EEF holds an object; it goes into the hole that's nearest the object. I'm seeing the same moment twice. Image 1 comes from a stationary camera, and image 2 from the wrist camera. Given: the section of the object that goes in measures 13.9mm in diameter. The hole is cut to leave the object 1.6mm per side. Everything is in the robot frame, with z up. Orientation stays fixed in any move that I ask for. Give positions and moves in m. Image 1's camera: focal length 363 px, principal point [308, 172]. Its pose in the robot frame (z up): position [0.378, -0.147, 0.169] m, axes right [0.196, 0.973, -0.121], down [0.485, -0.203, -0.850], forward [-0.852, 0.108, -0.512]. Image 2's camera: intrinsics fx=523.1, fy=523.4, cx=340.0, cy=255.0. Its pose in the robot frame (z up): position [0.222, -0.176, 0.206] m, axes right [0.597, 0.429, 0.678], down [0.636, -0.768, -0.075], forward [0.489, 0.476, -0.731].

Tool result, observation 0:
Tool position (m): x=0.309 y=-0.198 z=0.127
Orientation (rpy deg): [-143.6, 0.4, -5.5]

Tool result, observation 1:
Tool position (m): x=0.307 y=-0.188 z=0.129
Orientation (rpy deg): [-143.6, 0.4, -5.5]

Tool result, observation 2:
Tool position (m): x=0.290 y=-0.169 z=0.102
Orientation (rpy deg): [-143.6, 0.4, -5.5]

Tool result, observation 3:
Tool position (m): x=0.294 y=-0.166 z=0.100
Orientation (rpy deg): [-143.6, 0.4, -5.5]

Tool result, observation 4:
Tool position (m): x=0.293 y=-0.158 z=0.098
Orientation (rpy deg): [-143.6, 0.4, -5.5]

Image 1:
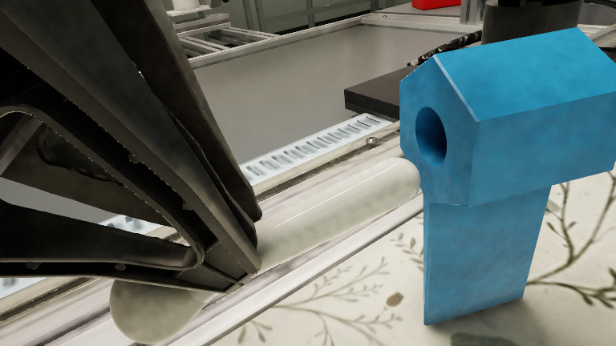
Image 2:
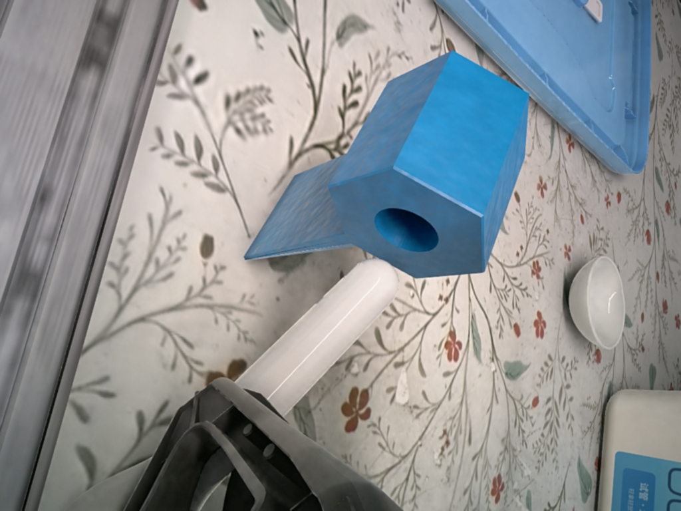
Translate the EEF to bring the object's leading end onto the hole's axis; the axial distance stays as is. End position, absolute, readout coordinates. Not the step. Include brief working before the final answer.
Now at x=0.293 y=-0.158 z=0.098
Move by x=-0.006 y=0.000 z=0.006
x: 0.293 - 0.006 = 0.287
y: -0.158 + 0.000 = -0.158
z: 0.098 + 0.006 = 0.104
Answer: x=0.287 y=-0.158 z=0.104
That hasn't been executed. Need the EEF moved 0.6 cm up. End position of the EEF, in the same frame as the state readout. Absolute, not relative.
x=0.293 y=-0.158 z=0.104
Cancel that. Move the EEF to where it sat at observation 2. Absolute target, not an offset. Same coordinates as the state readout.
x=0.290 y=-0.169 z=0.102
